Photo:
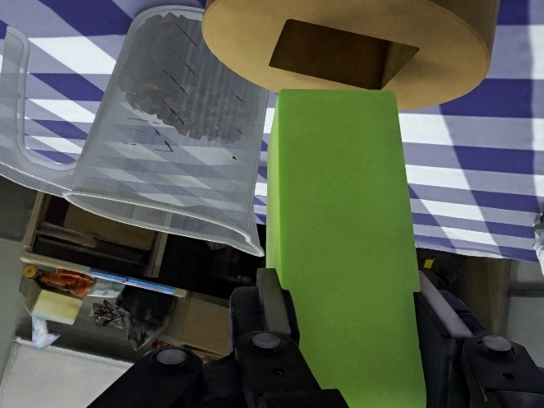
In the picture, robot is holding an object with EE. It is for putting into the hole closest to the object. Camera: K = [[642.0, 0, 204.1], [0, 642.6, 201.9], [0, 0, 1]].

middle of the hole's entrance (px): x=337, y=57
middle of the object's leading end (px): x=327, y=115
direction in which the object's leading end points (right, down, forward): [0.02, -0.91, 0.42]
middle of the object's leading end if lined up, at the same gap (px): x=326, y=114
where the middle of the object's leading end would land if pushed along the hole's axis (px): x=338, y=58
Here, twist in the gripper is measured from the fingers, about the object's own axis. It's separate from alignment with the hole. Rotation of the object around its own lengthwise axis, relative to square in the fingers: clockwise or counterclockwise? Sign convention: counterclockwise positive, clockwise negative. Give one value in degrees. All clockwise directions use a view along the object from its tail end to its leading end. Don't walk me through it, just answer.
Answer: 0
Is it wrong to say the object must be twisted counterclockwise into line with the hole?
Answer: Yes
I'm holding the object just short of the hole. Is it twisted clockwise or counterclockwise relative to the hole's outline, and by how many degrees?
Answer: Counterclockwise, 3 degrees.
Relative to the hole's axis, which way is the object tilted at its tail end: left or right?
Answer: right
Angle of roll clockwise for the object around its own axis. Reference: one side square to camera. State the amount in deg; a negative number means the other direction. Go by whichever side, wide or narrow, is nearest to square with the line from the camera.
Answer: 12
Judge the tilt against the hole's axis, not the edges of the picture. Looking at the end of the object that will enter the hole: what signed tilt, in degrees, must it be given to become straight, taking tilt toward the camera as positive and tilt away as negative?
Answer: 13°
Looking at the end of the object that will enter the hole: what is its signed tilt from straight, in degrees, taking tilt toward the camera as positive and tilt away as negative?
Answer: -13°
